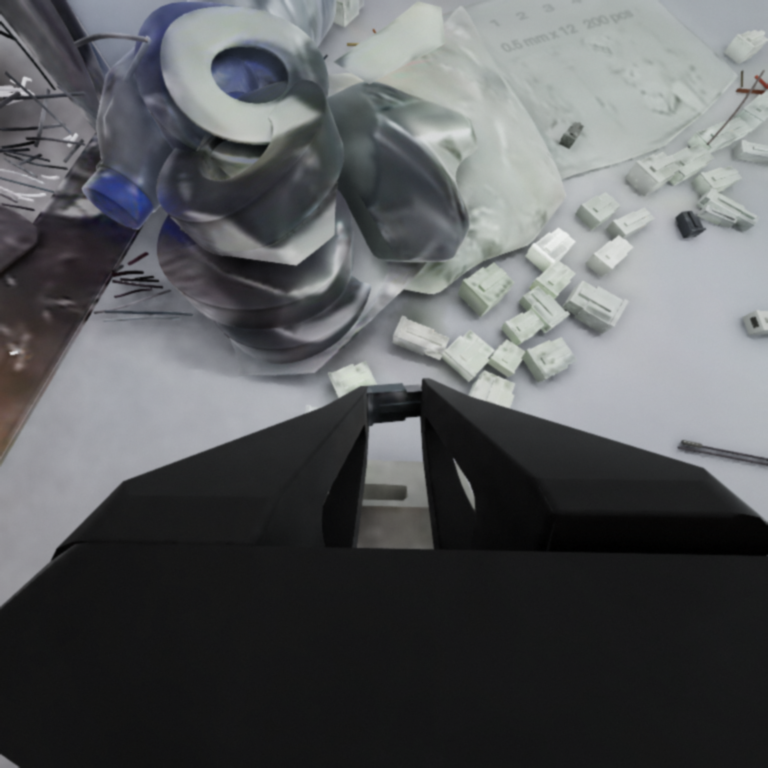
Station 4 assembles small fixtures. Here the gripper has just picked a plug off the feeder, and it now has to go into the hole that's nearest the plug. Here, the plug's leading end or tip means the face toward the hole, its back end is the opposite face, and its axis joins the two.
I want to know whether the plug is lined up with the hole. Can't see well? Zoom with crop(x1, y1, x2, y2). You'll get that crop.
crop(310, 380, 500, 570)
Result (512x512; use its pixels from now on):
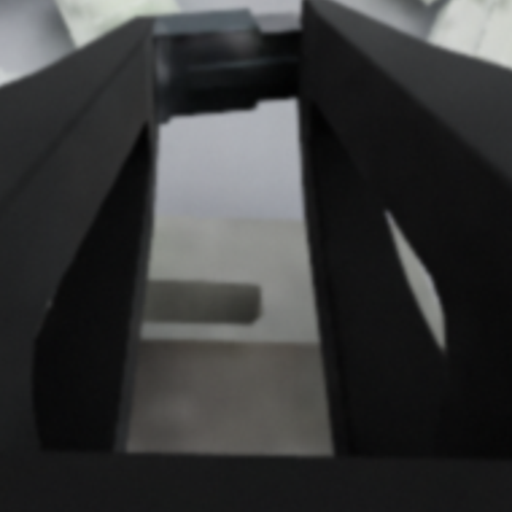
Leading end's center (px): (226, 104)
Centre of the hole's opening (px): (180, 300)
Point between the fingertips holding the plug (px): (228, 50)
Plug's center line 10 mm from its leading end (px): (228, 34)
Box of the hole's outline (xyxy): [93, 278, 264, 325]
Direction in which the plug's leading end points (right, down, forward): [-0.01, 0.90, 0.43]
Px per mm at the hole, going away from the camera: 4.3
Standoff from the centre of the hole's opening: 28.5 mm
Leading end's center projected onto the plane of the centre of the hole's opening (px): (218, 301)
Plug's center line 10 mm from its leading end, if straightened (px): (229, 29)
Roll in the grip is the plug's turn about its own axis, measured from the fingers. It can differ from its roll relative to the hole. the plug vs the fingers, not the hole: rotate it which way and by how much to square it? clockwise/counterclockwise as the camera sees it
clockwise, 12.2°
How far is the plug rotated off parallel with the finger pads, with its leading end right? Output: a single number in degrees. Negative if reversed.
-0.9
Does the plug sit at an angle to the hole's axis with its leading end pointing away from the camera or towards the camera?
Away
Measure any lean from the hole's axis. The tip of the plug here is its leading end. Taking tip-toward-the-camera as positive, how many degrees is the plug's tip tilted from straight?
-11.1 degrees
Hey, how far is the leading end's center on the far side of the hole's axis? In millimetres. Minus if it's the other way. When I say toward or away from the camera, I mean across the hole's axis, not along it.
0.1
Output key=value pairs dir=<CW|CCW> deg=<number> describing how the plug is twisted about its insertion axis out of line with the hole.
dir=CCW deg=11.1
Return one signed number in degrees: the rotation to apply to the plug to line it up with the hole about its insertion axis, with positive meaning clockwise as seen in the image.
11.1
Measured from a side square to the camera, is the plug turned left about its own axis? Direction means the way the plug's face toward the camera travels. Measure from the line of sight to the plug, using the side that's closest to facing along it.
No
